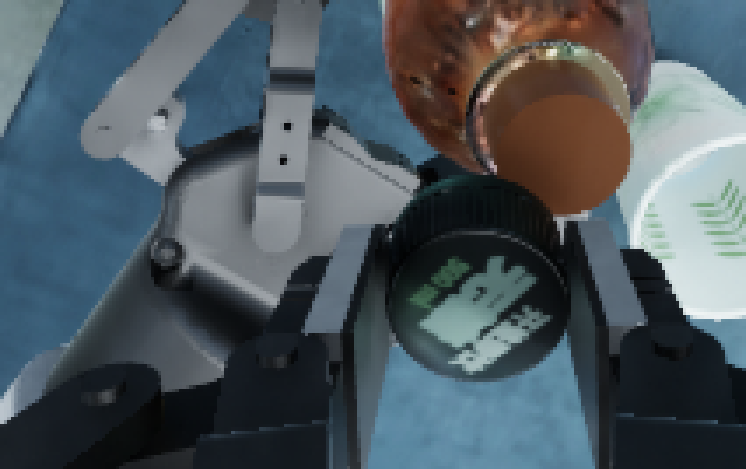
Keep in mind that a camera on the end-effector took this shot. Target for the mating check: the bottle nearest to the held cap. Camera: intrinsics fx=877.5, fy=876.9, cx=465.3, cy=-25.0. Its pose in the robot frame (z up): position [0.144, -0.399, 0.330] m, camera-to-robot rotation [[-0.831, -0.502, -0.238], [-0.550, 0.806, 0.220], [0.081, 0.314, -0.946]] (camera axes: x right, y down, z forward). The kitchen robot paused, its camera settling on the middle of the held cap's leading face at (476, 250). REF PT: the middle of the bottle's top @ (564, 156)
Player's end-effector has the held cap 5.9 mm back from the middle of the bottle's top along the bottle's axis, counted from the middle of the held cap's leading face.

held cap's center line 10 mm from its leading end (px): (476, 285)
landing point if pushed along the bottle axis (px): (473, 230)
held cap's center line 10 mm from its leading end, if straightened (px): (481, 286)
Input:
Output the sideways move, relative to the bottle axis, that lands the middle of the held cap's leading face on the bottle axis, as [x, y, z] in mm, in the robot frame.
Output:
[-5.7, -21.3, 0.0]
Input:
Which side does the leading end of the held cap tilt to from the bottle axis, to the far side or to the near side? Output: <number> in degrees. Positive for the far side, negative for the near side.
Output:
3
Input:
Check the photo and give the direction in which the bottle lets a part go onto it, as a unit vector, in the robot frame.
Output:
[0.00, 0.00, -1.00]
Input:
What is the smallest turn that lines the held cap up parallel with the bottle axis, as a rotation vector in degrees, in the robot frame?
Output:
[2, -5, 0]
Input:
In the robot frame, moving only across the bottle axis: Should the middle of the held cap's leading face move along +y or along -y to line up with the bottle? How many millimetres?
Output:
-y, 21.3 mm
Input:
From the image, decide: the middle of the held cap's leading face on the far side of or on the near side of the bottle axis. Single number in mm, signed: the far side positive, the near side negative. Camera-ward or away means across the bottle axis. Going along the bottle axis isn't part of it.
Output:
10.5
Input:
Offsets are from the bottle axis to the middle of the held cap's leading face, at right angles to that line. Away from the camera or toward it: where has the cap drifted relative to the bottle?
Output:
Away from it
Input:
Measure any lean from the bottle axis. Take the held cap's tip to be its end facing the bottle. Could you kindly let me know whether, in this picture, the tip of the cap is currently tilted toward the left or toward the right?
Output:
The tip is tilted toward the right.
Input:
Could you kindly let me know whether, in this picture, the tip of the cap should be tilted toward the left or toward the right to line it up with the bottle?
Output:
The tip should be tilted toward the left.
